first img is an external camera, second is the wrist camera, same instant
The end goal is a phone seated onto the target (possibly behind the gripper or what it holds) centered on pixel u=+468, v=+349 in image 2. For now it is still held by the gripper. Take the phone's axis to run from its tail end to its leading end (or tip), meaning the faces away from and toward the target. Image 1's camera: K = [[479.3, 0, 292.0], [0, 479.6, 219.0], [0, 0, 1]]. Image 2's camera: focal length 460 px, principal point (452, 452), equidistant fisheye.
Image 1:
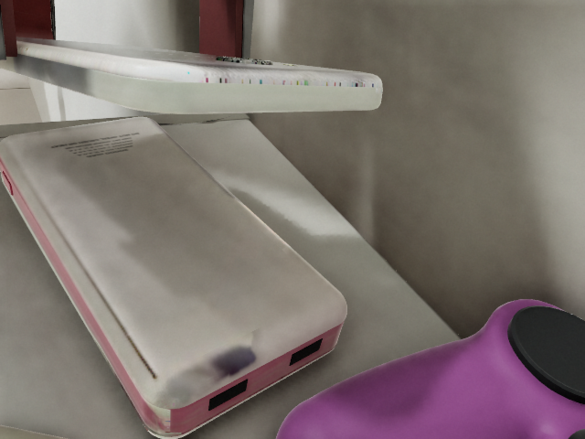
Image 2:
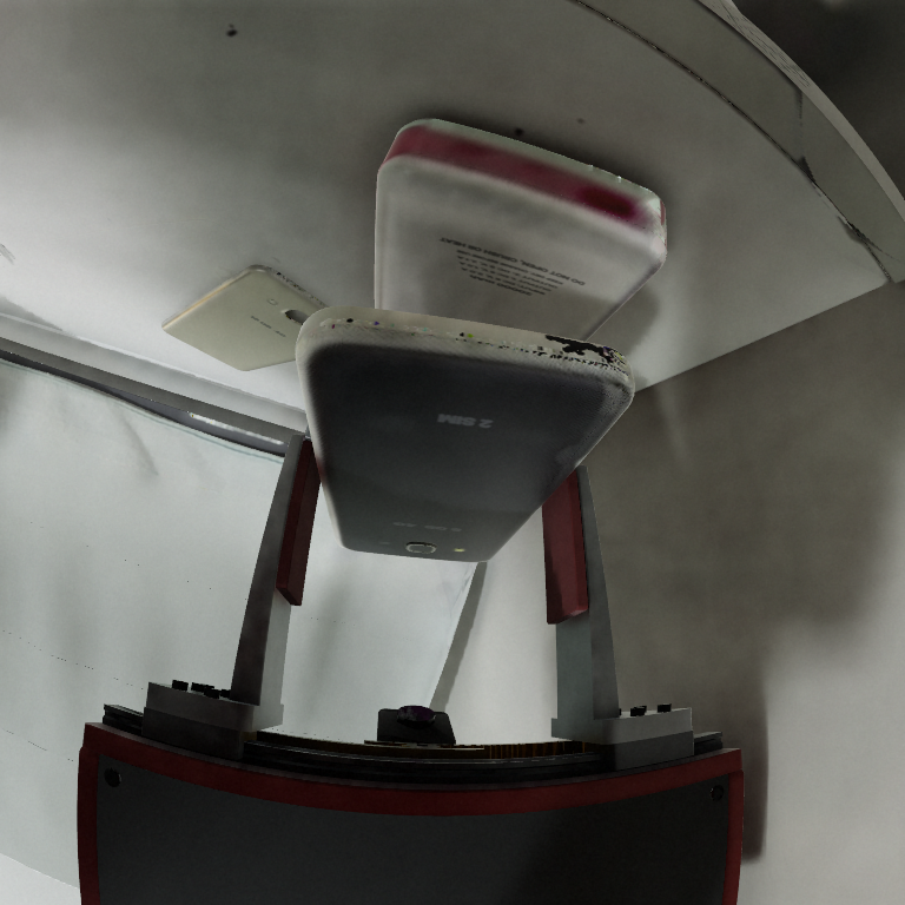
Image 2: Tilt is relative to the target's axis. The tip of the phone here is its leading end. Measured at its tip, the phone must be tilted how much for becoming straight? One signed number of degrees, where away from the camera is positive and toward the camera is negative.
-16°
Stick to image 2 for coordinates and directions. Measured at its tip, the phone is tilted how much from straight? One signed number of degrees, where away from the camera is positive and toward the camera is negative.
+16°
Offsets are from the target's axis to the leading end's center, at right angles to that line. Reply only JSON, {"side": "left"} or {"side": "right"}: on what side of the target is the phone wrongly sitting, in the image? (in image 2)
{"side": "left"}
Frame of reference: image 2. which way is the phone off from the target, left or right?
left
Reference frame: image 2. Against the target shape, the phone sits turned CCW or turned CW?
CCW
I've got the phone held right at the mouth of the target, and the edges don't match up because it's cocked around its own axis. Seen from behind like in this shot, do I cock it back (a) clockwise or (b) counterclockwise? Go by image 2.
a
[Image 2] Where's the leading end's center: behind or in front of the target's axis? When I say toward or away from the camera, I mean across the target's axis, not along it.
in front
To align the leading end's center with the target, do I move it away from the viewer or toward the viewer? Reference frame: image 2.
away
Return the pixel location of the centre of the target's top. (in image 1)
(152, 206)
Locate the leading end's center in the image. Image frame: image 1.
(143, 79)
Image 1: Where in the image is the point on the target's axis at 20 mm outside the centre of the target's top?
(152, 161)
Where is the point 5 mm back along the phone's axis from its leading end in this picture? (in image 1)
(143, 63)
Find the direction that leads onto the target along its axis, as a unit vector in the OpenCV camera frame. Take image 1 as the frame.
[-0.17, 0.79, 0.58]
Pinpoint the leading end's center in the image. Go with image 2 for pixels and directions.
(433, 477)
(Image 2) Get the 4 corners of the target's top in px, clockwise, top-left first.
(385, 179), (660, 268), (502, 425), (377, 392)
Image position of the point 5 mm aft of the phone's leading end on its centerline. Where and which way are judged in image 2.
(432, 491)
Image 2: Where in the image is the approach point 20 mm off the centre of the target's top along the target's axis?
(456, 399)
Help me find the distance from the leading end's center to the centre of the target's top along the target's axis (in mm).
48.7
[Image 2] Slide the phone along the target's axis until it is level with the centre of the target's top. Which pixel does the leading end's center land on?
(465, 344)
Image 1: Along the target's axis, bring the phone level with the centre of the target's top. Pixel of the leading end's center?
(145, 203)
